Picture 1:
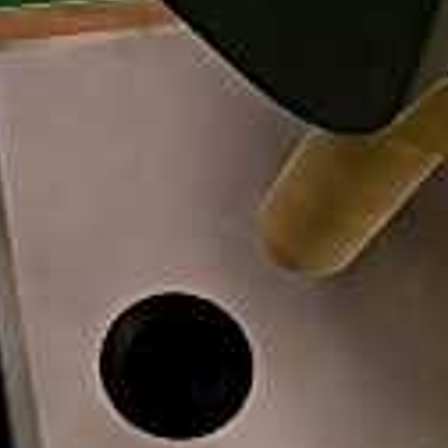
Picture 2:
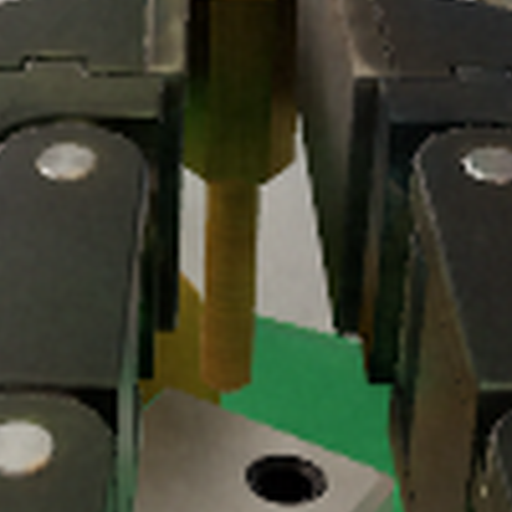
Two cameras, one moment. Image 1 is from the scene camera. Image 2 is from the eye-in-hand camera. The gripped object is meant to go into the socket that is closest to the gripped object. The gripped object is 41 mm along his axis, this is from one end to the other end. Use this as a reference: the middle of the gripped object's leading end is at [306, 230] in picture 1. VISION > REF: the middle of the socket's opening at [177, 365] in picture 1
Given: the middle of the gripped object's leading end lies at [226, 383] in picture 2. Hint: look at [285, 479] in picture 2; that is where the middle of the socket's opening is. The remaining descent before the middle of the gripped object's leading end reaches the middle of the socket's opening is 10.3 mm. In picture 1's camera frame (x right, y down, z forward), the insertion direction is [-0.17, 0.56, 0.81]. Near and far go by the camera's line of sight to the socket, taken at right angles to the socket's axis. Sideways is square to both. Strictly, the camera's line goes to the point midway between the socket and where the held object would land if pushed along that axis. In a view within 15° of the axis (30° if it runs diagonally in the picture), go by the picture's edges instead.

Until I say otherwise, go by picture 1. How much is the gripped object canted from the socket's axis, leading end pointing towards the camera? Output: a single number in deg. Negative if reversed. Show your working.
Leading end at [306, 230]
10 mm back along its center line: [362, 158]
If it were straight, that would be at [347, 149]
The difference has a component of 1.5 px closer to the camera
At about 21.56 px/mm, that's 1.5 / 21.56 = 0.1 mm
Its back end leans asin(0.1 / 10) = 1° that way, so its leading end points farther from the camera
Answer: -1
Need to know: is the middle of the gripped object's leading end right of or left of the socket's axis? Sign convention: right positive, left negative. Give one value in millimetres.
+3.0
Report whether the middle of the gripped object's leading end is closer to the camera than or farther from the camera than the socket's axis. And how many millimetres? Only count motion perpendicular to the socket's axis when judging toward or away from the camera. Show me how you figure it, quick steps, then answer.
Picture 1: leading end at [306, 230], socket at [177, 365]
Picture 2: leading end at [226, 383], socket at [285, 479]
Let g be the gap along the axis, d the offset away from picture 1's camera, and s the offset to the right in picture 1
s ≈ 3.0 mm
In picture 1 it looks 8.1 mm out along the axis: 0.28 g + 0.96 d - 0.06 s = 8.1
In picture 2 it looks 8.1 mm out along the axis: 0.81 g - 0.3 d + 0.51 s = 8.1
Solving: g = 10.2 mm, d = 5.6 mm
Answer: farther, 5.6 mm
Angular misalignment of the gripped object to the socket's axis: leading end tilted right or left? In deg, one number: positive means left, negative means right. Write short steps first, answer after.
Leading end at [306, 230]
10 mm back along its center line: [362, 158]
If it were straight, that would be at [347, 149]
The difference has a component of 17.1 px right
At about 23.95 px/mm, that's 17.1 / 23.95 = 0.7 mm
Its back end leans asin(0.7 / 10) = 4° that way, so its leading end points left
Answer: +4
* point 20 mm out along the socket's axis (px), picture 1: [226, 238]
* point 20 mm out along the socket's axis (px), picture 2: [300, 301]
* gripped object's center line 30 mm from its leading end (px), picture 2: [236, 91]
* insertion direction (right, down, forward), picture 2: [-0.05, 0.94, 0.33]
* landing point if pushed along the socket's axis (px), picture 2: [219, 473]
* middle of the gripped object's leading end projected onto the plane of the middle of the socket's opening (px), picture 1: [273, 296]
